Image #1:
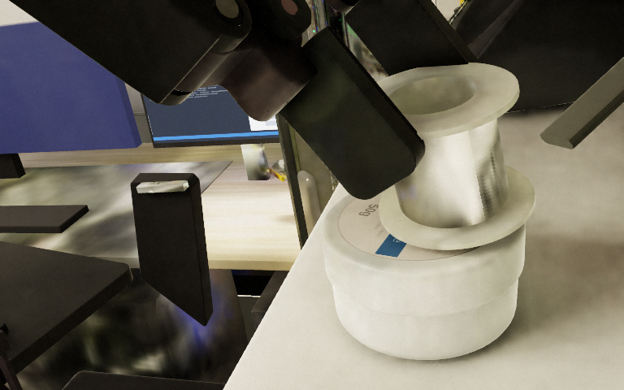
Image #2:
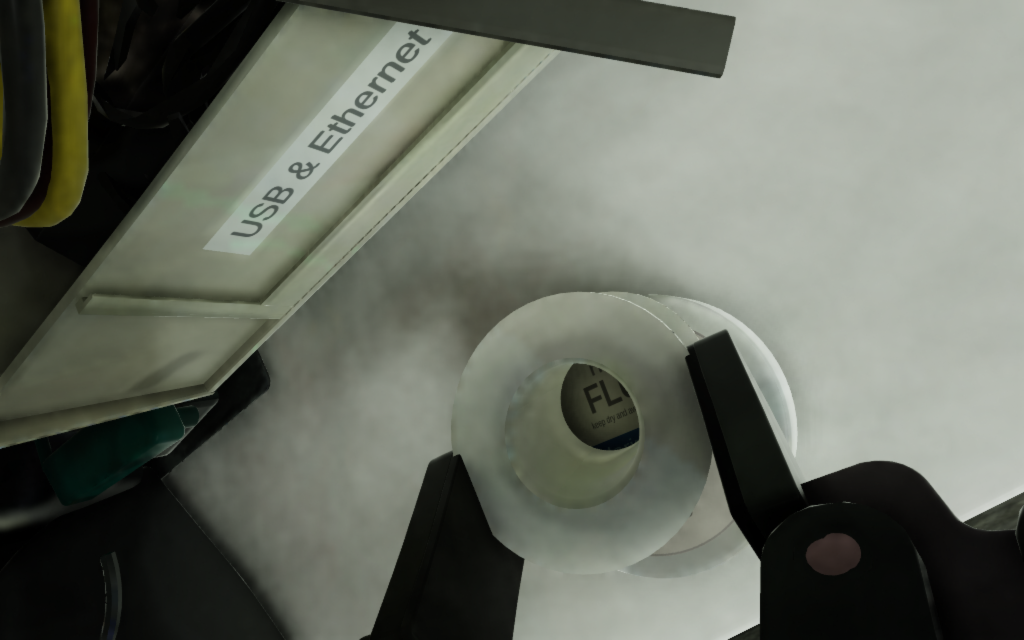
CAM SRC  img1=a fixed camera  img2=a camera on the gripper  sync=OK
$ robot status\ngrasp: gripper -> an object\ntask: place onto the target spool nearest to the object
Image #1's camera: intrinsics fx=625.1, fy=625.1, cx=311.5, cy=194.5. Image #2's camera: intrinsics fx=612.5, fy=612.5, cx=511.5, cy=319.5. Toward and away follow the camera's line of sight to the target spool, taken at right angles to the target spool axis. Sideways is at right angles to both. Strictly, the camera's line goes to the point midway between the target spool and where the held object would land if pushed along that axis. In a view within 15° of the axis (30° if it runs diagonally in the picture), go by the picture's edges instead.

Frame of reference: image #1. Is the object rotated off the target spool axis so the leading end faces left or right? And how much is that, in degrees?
5.2° right

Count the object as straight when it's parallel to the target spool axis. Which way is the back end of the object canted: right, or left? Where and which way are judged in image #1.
It's canted left.

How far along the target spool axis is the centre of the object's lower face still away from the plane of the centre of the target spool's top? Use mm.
4.0 mm

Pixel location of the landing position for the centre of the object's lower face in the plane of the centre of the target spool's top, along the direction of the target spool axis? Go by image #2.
x=614, y=396

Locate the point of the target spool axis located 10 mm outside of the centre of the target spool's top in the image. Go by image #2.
x=627, y=446

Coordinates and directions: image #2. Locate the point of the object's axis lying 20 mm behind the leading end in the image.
x=585, y=414

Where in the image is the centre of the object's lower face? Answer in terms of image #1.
x=454, y=202

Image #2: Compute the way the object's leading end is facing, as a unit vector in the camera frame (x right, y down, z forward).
[0.35, -0.02, 0.94]

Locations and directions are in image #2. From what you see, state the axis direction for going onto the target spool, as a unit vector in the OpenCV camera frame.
[0.46, -0.01, 0.89]

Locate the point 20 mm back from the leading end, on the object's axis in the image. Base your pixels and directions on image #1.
x=443, y=137

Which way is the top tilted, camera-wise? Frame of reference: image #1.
Toward the camera.

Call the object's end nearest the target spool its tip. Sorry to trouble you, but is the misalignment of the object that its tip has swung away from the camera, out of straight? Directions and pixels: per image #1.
Yes

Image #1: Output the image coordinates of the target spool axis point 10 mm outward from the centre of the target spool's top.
x=416, y=183

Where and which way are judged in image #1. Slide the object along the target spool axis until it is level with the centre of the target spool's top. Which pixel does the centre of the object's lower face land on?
x=455, y=215

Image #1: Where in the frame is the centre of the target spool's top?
x=419, y=214

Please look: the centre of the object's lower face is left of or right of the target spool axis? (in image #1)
Right

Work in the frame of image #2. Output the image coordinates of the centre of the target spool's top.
x=641, y=436

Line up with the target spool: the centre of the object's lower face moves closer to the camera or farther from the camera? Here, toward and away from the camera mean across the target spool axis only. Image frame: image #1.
Farther

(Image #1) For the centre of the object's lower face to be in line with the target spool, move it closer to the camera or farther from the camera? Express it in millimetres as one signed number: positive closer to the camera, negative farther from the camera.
-1.8

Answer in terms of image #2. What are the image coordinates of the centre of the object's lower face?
x=608, y=398

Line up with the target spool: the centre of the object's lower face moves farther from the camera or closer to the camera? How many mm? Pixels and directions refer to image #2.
0.9 mm closer

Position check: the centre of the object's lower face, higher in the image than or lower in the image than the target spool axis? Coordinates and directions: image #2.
Higher

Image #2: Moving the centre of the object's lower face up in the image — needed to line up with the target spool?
No
